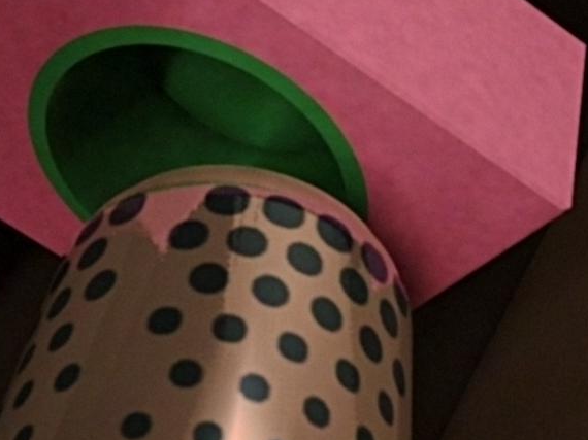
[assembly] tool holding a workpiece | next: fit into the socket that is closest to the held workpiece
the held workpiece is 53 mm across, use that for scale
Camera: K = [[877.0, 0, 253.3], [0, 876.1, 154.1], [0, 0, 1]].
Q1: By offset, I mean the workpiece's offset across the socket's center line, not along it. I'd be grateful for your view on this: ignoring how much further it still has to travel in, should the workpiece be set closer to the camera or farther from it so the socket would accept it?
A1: farther
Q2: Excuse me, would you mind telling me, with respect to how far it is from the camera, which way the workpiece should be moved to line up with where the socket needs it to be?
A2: Farther from the camera
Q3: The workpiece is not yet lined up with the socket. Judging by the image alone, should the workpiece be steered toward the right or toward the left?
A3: Toward the left
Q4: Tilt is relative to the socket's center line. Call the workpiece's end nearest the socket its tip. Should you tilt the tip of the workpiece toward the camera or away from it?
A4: toward
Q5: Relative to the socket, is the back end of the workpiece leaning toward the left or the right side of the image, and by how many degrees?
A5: Toward the right side, 9 degrees
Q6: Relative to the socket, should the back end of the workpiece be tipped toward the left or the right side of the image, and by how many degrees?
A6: Toward the left side, 9 degrees
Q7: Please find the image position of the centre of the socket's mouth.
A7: (191, 176)
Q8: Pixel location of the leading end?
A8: (241, 270)
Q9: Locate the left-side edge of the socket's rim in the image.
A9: (46, 107)
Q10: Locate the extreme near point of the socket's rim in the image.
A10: (237, 66)
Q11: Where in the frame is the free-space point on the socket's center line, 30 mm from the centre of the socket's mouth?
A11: (119, 310)
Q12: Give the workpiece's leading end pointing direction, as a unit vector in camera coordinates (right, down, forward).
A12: [0.14, -0.66, 0.74]
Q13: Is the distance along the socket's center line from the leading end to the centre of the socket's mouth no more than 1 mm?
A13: no
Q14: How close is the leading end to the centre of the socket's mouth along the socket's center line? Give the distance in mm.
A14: 17.2 mm
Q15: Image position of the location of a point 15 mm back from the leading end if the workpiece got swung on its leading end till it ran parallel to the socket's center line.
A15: (208, 347)
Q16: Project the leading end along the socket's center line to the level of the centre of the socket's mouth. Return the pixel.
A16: (273, 194)
